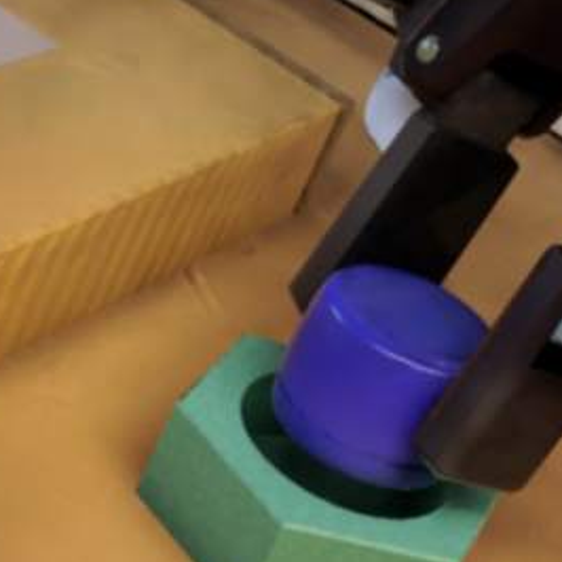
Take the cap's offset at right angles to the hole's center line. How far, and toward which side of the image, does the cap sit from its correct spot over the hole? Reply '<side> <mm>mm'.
right 0.8mm
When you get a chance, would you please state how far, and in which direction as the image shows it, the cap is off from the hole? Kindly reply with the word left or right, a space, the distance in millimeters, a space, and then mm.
right 0.8 mm
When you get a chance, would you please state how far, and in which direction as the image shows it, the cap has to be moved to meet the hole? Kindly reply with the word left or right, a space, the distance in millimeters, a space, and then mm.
left 0.8 mm
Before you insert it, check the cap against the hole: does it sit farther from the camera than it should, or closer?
Farther
